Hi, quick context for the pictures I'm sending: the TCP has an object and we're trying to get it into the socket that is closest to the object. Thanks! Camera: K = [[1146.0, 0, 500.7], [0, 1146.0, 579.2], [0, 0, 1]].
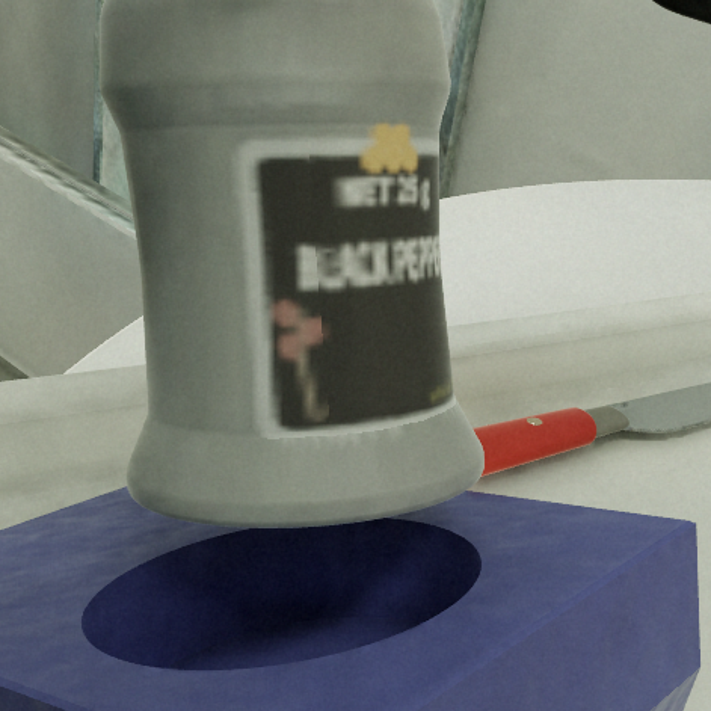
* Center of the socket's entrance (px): (285, 581)
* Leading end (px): (310, 479)
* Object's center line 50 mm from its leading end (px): (276, 44)
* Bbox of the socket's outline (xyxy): [81, 517, 480, 670]
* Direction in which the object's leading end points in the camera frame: [0.02, 0.94, 0.34]
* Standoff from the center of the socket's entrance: 11 mm
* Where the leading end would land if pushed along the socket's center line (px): (323, 560)

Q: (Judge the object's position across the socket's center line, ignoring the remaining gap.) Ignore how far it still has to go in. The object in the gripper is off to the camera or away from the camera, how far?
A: Away from the camera, 6 mm.

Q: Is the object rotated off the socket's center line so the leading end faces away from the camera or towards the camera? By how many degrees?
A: Towards, 1 degree

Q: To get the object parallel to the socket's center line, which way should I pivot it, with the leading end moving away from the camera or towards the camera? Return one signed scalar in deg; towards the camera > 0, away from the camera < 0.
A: -1

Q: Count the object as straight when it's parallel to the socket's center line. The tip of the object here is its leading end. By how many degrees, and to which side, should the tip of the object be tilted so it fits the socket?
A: 4° to the right

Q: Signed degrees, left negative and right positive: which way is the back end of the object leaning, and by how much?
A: +4°
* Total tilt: 4 degrees
